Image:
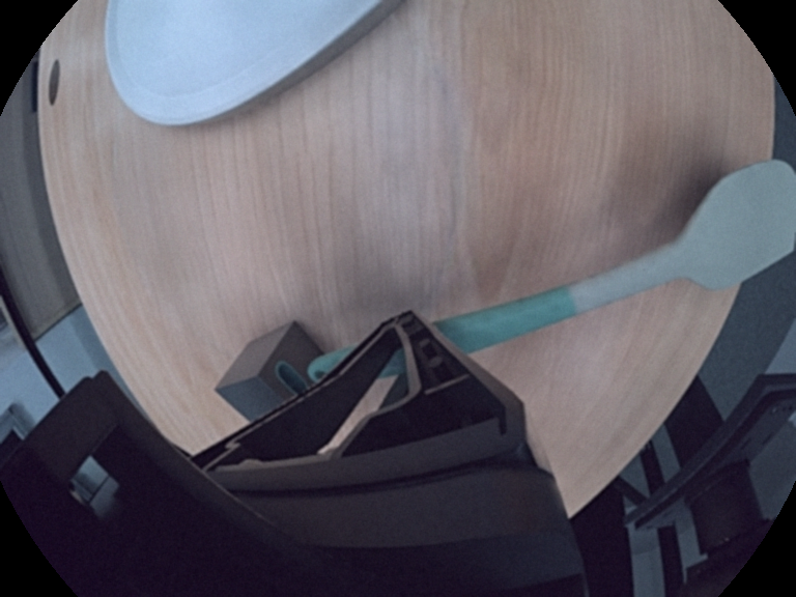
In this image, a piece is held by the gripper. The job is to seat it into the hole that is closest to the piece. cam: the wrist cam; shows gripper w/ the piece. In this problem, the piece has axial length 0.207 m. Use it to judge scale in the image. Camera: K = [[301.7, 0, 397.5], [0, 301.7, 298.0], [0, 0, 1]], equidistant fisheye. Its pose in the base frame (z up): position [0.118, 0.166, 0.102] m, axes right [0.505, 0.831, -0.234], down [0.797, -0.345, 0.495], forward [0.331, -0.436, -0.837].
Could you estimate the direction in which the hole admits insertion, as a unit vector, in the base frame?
[0.00, -1.00, 0.00]
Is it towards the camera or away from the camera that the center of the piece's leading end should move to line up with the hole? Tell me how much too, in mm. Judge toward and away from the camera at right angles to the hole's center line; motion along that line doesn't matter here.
3.9 mm towards
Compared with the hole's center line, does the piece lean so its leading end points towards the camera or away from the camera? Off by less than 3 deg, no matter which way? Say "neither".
neither
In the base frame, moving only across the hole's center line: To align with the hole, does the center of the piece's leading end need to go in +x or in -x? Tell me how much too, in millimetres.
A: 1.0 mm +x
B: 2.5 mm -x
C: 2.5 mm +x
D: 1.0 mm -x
B
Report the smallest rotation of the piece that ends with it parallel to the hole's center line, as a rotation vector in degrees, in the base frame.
[-2, 0, 1]
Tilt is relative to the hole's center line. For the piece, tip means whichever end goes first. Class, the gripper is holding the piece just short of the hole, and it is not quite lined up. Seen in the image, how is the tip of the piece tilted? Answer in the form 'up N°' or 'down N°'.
up 2°
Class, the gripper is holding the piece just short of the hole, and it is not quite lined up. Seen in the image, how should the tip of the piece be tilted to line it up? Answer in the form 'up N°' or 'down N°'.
down 2°
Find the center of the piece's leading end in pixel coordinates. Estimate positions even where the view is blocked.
(312,375)
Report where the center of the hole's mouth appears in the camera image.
(292,380)
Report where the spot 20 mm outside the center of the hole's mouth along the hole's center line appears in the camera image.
(323,371)
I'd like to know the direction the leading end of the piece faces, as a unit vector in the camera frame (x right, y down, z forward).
[-0.83, 0.32, 0.45]
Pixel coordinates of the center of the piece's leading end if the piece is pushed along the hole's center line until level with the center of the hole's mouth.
(299,379)
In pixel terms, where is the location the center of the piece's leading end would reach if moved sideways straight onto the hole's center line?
(305,376)
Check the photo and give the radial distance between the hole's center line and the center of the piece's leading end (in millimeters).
4.0
